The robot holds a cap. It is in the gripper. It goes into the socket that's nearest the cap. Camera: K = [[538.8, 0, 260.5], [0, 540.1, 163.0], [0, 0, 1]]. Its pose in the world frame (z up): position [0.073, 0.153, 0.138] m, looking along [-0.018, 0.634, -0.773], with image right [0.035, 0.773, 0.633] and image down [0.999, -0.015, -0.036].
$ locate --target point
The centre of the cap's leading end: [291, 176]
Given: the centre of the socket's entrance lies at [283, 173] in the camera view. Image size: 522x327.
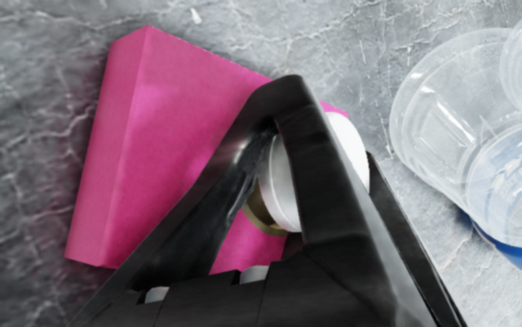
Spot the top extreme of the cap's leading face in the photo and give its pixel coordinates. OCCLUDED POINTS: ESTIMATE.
[285, 120]

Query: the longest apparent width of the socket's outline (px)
109 px

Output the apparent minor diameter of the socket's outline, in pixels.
81 px

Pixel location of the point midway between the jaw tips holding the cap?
[314, 131]

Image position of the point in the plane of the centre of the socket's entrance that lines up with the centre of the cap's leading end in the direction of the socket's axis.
[266, 176]

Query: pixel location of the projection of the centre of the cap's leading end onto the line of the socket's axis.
[308, 173]

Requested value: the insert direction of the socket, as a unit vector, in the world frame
[0.00, 0.00, -1.00]

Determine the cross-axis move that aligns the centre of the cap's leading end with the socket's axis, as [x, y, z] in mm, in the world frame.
[-0.6, 6.7, 0.0]

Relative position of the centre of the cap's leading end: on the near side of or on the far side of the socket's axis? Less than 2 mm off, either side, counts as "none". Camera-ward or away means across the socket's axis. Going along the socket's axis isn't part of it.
Near side

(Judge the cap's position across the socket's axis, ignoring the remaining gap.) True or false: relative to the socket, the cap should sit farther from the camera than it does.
True

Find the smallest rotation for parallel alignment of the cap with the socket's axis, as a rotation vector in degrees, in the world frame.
[14, 5, 0]

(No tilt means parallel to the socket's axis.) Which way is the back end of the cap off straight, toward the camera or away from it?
Away from the camera, by 14°.

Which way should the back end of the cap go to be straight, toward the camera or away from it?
Toward the camera, by 14°.

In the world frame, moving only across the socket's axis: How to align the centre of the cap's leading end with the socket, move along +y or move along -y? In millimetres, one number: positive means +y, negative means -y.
6.7

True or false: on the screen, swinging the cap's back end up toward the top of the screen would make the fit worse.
True
